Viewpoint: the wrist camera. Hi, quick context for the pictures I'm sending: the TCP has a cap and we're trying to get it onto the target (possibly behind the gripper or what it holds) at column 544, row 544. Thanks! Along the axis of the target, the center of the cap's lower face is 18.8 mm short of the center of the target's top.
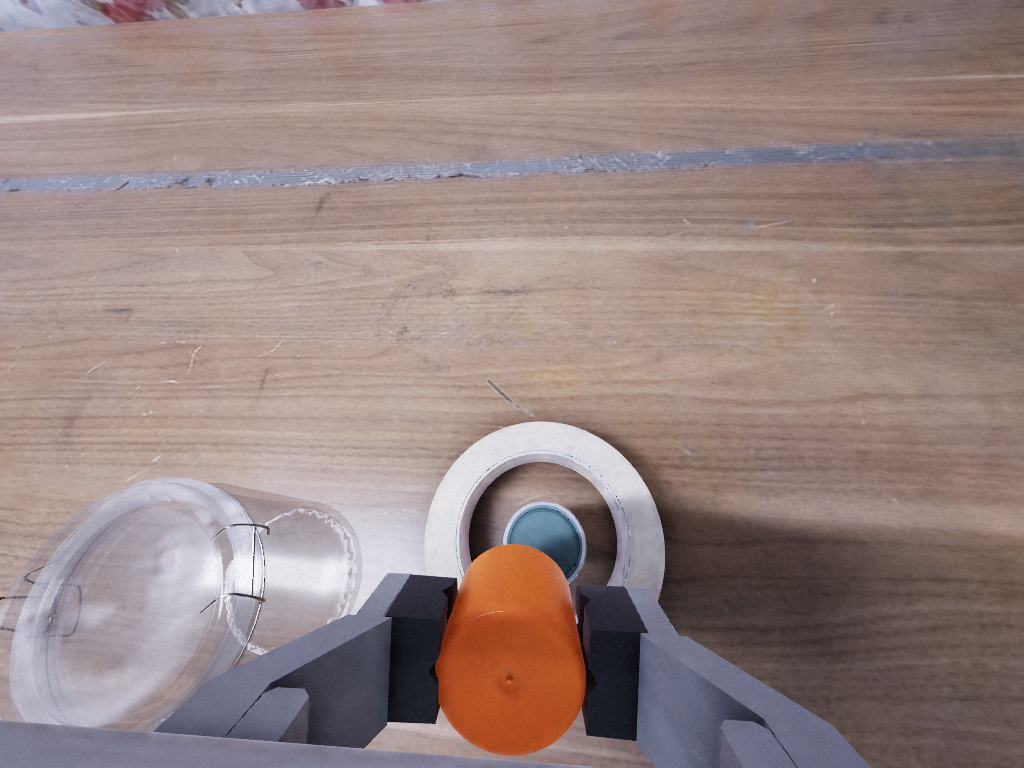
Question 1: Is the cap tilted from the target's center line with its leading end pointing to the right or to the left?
left

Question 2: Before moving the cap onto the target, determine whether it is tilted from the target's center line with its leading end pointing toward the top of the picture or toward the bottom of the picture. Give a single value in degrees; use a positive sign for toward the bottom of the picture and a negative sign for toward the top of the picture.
-22

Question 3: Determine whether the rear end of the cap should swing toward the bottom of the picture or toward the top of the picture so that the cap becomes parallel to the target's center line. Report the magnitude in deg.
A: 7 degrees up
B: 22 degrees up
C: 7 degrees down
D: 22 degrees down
B

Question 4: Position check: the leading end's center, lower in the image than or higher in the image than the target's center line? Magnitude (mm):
lower, 11.5 mm

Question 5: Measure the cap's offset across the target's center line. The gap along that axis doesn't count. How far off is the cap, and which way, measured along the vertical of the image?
11.5 mm toward the bottom

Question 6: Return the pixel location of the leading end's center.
(514, 599)

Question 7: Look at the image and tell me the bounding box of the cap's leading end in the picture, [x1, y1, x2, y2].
[458, 543, 570, 656]

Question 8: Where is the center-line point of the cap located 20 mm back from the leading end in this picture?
(510, 663)

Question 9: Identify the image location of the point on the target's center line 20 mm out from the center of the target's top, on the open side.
(544, 547)

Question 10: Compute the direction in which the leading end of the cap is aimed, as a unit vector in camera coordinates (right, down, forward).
[0.04, 0.00, 1.00]

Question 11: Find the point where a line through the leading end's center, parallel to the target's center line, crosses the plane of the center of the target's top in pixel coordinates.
(519, 588)

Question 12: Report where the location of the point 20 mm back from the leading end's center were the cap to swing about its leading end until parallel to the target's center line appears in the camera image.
(506, 618)
